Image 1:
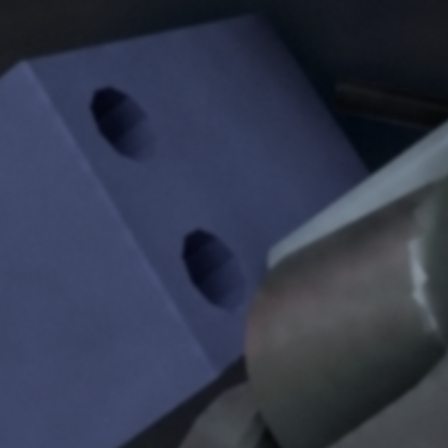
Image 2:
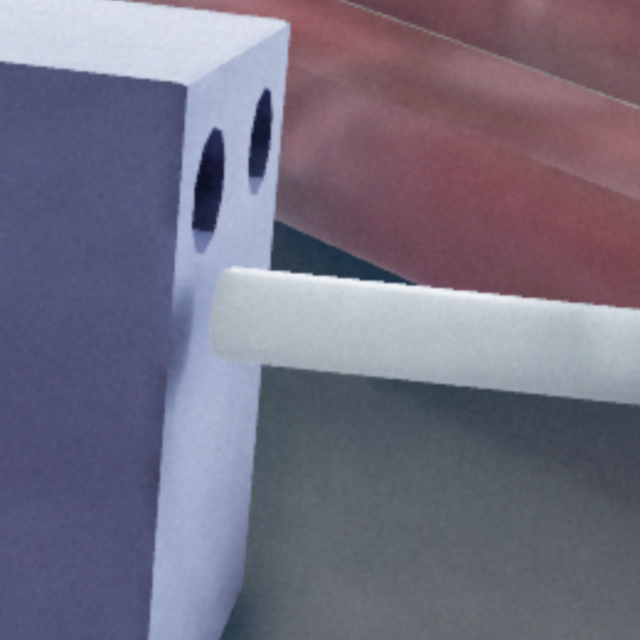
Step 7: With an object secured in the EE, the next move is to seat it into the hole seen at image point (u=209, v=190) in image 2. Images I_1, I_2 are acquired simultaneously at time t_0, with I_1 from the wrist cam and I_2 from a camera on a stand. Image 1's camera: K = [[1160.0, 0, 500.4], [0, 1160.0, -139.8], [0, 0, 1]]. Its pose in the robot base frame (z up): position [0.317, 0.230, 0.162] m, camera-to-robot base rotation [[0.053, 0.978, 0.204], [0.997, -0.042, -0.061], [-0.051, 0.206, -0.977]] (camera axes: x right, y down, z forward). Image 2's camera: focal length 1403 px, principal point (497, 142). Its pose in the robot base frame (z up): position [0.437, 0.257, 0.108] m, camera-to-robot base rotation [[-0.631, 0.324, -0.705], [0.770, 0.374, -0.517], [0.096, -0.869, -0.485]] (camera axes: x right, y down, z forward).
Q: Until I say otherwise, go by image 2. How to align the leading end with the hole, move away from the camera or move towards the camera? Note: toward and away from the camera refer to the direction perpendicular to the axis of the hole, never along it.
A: away
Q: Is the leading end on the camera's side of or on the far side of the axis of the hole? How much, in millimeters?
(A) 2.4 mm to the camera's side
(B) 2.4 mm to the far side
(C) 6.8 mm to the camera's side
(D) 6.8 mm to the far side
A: A
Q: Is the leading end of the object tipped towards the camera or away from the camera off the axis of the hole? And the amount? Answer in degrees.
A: 1° away
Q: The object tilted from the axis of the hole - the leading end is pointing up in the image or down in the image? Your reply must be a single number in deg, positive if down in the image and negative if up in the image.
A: +1
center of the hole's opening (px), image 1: (214, 269)
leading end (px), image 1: (285, 275)
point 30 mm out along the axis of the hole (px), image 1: (439, 105)
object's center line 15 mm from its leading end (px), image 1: (390, 199)
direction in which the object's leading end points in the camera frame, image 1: [-0.78, 0.60, 0.18]
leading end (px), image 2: (218, 312)
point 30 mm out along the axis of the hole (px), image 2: (632, 241)
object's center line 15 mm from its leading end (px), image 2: (436, 335)
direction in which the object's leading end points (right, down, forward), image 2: [-0.99, -0.10, 0.02]
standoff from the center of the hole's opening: 2.3 mm
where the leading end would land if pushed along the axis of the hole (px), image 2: (185, 308)
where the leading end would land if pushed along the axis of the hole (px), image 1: (269, 286)
